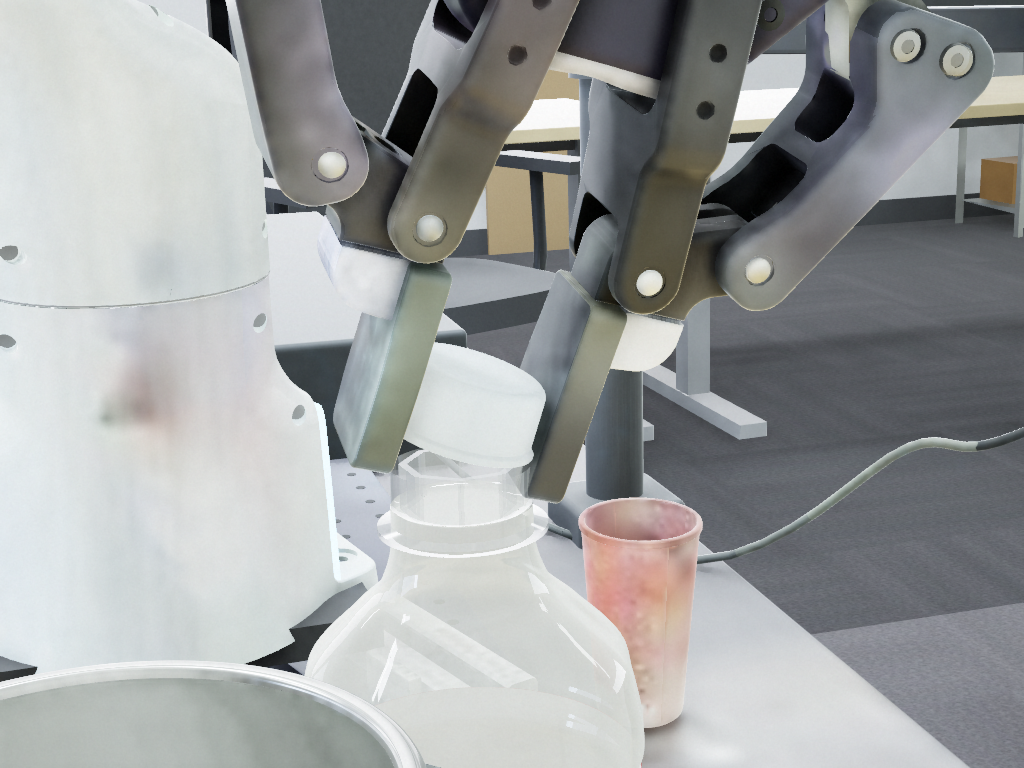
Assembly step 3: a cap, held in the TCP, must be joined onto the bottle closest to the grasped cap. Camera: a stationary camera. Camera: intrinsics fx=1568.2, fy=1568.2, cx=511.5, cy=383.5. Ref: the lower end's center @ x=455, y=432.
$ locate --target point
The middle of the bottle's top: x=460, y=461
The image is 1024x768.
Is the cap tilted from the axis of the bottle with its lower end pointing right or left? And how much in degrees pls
Left, 19 degrees
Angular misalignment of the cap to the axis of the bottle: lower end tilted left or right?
Left
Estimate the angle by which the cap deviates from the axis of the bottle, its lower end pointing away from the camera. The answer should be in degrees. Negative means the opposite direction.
3
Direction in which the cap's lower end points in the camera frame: [-0.30, 0.92, 0.27]
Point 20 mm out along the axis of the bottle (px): x=456, y=351
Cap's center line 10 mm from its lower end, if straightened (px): x=452, y=377
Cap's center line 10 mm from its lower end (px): x=471, y=380
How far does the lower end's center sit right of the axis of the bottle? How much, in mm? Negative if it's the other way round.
-1
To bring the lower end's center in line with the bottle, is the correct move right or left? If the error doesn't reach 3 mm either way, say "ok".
ok
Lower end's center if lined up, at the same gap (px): x=459, y=433
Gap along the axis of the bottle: 5 mm
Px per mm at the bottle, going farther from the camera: 1.7
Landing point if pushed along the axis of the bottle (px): x=456, y=461
